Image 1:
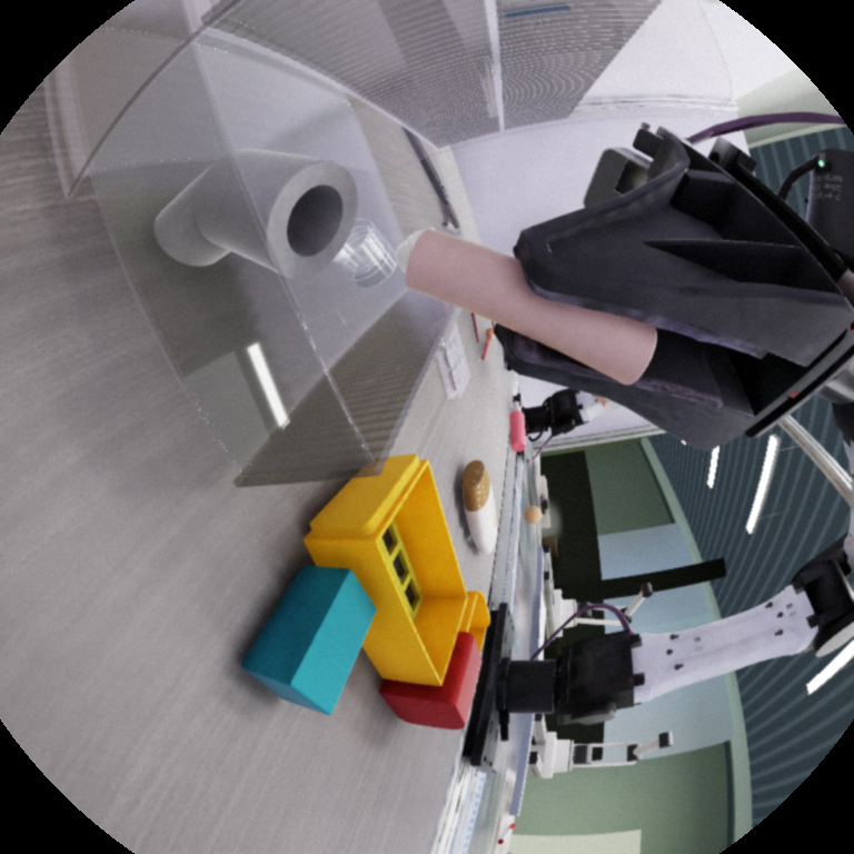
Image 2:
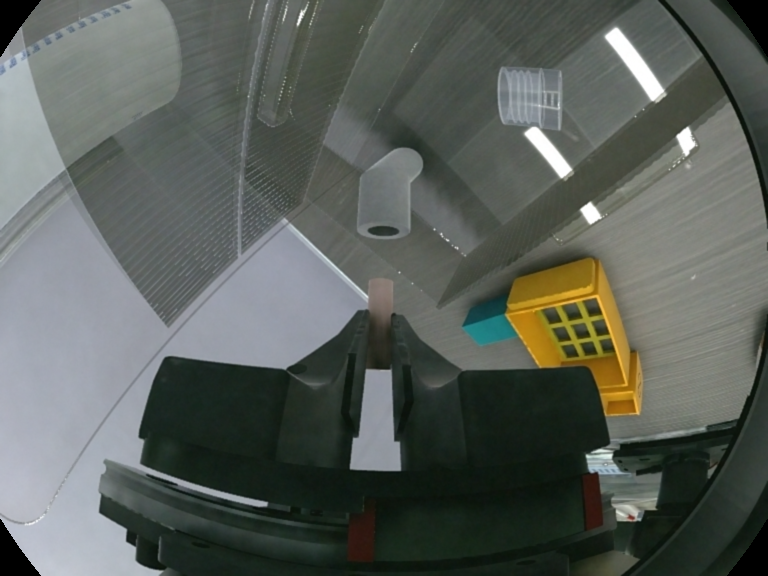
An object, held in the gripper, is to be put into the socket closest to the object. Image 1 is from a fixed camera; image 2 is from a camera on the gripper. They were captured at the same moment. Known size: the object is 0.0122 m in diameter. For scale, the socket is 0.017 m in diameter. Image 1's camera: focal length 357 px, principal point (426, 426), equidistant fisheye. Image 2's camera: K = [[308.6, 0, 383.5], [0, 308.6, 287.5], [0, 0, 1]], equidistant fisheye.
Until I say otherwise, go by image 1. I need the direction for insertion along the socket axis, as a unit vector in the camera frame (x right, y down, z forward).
[-0.83, -0.52, 0.18]
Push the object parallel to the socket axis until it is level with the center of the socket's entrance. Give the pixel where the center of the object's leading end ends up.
(317, 219)
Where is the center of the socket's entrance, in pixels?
(316, 221)
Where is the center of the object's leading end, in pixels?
(420, 258)
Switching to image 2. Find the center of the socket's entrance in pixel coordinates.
(383, 231)
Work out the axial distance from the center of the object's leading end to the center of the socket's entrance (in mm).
27 mm
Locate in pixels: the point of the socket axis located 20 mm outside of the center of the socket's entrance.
(382, 268)
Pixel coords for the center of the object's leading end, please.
(381, 281)
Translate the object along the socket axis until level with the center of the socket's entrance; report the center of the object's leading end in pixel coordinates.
(382, 231)
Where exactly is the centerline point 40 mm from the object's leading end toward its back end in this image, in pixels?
(378, 361)
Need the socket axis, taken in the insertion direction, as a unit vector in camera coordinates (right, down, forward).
[0.03, -0.99, 0.15]
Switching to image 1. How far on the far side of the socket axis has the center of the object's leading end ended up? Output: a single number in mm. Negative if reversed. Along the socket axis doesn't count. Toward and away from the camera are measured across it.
0
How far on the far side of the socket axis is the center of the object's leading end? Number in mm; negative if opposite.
0
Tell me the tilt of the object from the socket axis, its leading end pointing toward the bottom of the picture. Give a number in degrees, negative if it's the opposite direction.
5.1
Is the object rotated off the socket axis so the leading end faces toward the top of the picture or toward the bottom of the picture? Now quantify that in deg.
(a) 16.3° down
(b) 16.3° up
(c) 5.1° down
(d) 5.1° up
c
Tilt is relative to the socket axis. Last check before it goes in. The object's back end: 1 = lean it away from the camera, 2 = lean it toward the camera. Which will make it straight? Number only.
2
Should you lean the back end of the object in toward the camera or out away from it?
toward
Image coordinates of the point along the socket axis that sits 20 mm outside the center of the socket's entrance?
(389, 248)
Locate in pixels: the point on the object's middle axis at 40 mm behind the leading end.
(622, 345)
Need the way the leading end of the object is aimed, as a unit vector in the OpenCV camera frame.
[-0.90, -0.41, 0.12]
